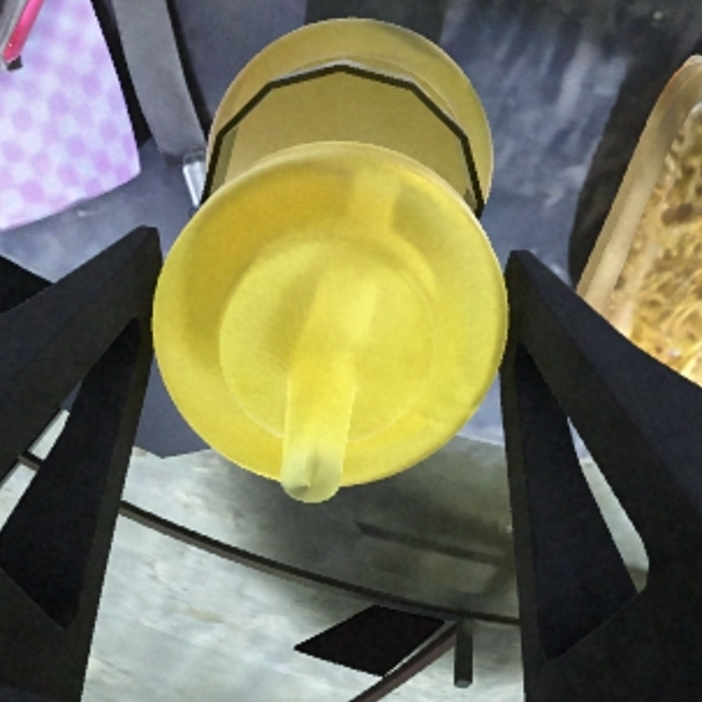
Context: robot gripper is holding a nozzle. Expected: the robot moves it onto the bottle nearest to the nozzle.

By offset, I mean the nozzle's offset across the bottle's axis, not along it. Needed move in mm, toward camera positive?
15 mm
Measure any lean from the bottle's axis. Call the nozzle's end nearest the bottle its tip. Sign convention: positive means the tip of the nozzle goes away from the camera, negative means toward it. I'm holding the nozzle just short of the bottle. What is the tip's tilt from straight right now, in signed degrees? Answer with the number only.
4
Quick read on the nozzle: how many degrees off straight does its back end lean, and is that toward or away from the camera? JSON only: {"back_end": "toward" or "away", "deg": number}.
{"back_end": "toward", "deg": 4}
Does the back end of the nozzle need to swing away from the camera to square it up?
Yes
